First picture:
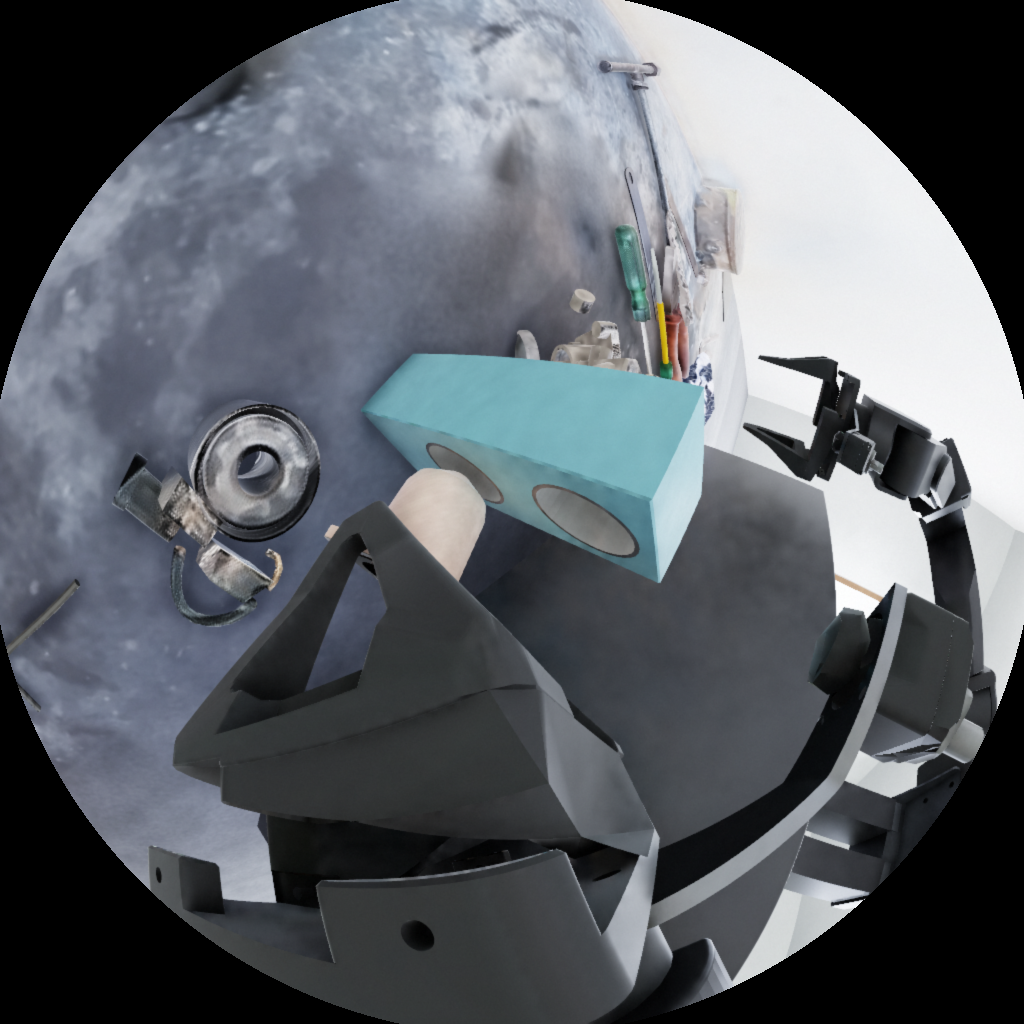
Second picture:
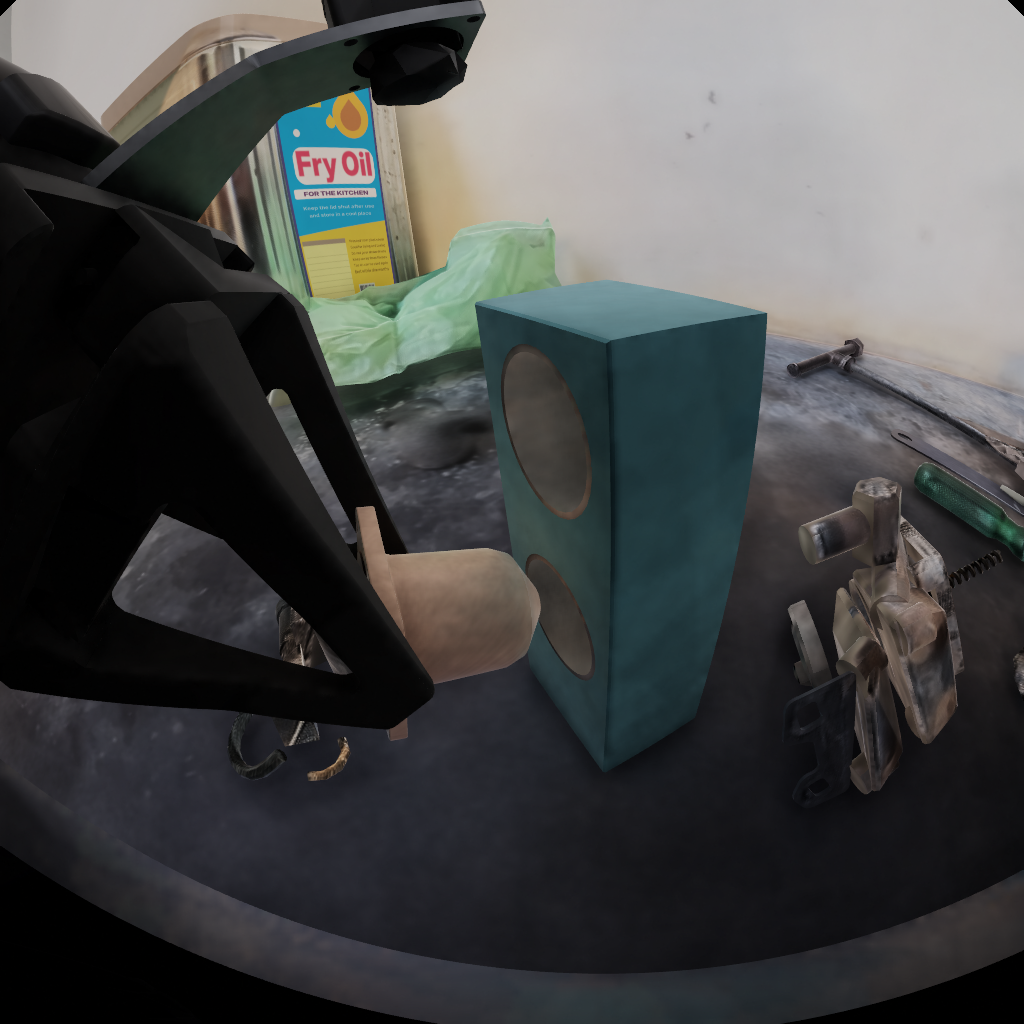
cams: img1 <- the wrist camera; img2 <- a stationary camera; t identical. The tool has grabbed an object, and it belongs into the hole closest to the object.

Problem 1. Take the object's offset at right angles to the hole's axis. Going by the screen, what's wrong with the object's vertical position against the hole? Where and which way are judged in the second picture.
It's high

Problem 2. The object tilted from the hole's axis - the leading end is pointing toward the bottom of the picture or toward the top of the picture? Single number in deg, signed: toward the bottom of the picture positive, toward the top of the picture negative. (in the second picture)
13

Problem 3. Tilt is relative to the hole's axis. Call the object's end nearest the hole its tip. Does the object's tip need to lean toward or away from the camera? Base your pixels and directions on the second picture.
It needs to lean toward the camera.

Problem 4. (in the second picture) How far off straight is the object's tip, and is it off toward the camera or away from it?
8°, away from the camera
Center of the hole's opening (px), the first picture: (464, 474)
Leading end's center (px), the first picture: (458, 479)
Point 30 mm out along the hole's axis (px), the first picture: (416, 539)
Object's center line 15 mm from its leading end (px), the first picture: (438, 513)
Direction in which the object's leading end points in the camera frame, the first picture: [0.38, -0.81, 0.44]
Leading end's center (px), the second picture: (533, 601)
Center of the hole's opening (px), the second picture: (557, 618)
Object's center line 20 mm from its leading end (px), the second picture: (458, 613)
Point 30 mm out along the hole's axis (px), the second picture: (451, 665)
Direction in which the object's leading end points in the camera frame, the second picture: [0.93, -0.09, 0.37]
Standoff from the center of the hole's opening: 4 mm
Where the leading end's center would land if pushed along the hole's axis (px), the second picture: (547, 595)
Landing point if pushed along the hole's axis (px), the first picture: (465, 469)
